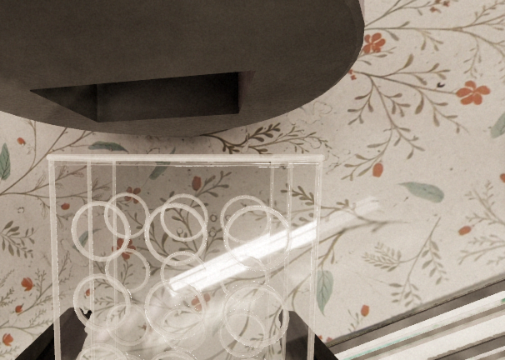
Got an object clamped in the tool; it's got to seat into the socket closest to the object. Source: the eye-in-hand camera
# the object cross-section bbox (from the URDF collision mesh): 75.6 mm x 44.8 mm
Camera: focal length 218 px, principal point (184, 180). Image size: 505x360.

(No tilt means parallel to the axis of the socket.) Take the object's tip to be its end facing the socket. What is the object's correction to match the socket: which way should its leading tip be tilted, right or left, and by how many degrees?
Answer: Left, 2 degrees
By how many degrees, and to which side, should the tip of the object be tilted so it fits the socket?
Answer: 2° to the left
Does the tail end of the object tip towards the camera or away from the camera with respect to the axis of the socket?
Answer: away
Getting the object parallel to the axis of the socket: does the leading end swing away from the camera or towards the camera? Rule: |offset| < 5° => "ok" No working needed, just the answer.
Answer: ok
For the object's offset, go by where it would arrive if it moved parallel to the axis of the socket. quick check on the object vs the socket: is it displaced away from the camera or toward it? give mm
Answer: toward the camera, 15.5 mm
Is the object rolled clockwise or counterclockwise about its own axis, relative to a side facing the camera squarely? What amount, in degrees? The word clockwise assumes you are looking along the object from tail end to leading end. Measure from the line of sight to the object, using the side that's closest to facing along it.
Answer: 7° counterclockwise
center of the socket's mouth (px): (153, 104)
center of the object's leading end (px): (184, 157)
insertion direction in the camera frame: [-0.03, -1.00, -0.01]
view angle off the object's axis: 88°
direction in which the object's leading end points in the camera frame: [0.01, -1.00, -0.06]
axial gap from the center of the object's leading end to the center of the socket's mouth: 24.7 mm
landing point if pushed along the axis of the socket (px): (182, 89)
